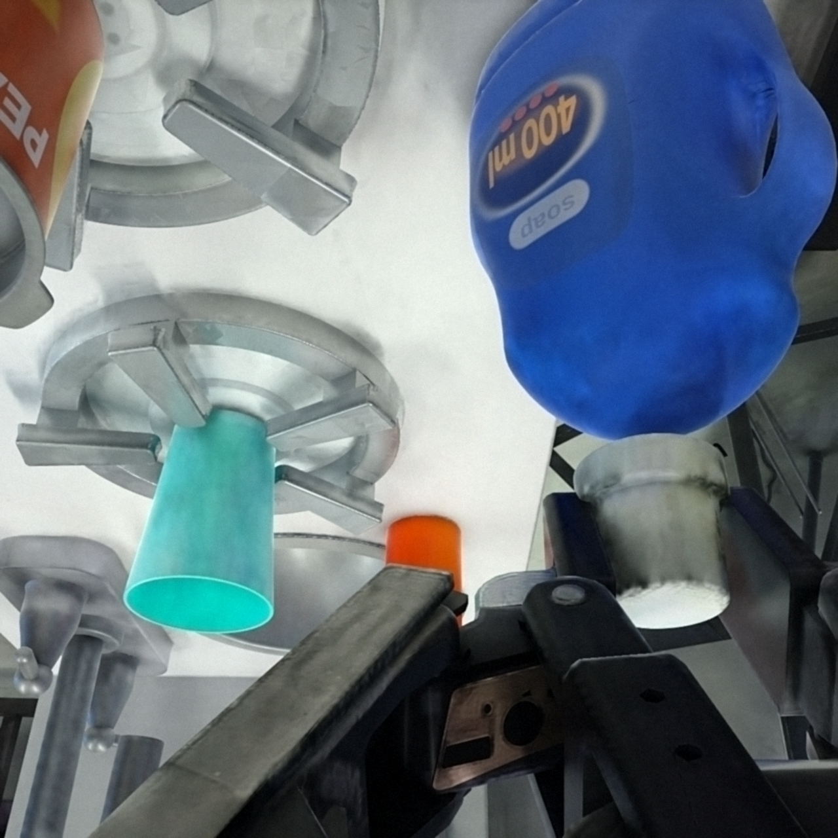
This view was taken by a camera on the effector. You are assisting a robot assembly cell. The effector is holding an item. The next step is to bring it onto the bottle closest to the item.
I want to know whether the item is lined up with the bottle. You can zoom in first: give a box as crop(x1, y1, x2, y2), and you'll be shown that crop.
crop(510, 310, 830, 630)
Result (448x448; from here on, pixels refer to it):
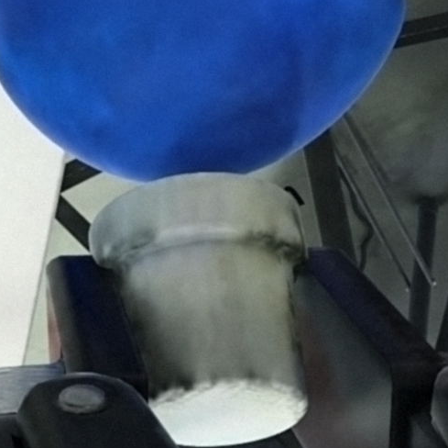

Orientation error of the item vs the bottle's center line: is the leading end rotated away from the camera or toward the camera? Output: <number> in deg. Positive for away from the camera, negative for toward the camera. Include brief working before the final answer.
If it were straight, the item would be seen about 60° from end-on
It's seen about 61° from end-on
Its back end leans 61 - 60 = 1° away from the camera, so its leading end points toward the camera
=> -1

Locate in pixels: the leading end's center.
(192, 225)

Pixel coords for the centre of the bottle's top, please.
(224, 153)

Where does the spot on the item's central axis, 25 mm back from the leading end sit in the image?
(220, 418)

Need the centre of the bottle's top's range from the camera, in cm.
17.2 cm

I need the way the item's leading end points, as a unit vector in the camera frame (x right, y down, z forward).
[0.01, -0.84, 0.55]

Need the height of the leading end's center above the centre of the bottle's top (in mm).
9.8 mm

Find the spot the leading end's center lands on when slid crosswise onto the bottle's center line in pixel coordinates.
(235, 220)

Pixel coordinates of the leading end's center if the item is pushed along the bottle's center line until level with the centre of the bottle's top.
(183, 159)
